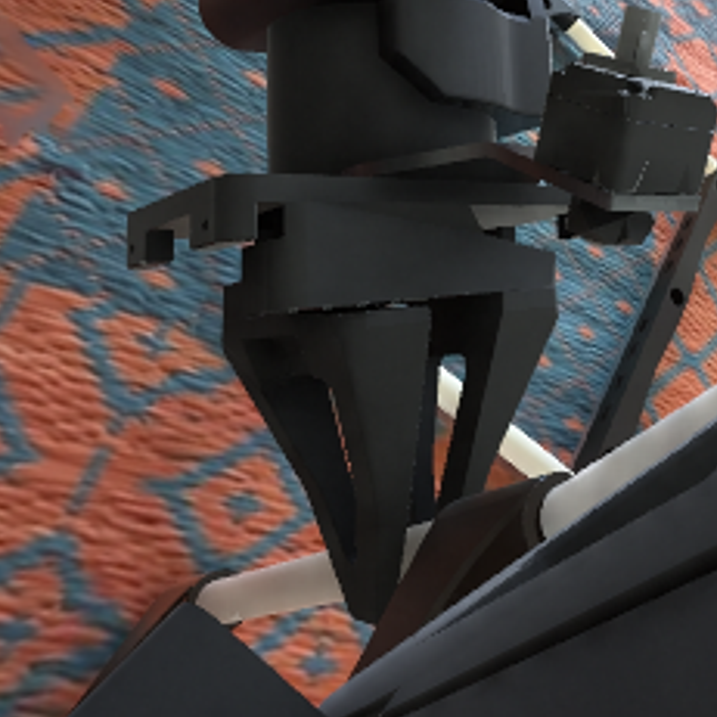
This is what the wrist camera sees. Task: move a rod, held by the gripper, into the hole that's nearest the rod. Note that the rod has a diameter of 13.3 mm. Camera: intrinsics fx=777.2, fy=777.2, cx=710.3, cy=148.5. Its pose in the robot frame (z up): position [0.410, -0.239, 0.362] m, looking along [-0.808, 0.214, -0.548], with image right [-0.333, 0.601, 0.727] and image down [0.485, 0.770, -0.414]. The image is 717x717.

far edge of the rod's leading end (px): (598, 511)
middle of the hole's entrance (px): (562, 521)
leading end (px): (570, 518)

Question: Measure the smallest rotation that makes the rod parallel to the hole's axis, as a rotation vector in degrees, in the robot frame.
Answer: [-11, 1, 0]

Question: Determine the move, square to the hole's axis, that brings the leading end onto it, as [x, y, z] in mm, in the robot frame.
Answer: [0.0, 0.2, 0.0]

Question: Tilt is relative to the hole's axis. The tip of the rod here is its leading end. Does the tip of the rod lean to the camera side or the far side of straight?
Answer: It leans to the far side, by 7°.

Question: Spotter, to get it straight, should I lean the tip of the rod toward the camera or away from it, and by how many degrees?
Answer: Toward the camera, 7°
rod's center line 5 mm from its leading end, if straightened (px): (586, 515)

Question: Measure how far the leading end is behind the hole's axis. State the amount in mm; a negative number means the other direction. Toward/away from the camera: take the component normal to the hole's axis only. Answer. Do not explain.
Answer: 0
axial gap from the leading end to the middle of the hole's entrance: 3 mm
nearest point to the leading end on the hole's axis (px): (571, 519)
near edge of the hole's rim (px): (535, 528)
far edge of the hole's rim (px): (588, 515)
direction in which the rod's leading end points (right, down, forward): [-0.61, 0.56, 0.56]
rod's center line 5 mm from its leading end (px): (583, 511)

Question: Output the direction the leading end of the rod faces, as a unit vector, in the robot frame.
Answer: [0.02, 0.19, -0.98]
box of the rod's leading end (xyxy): [540, 484, 599, 555]

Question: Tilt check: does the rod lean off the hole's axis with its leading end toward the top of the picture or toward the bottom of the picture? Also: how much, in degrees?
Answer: 9° down

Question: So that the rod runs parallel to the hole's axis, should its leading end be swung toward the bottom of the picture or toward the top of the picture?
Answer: up
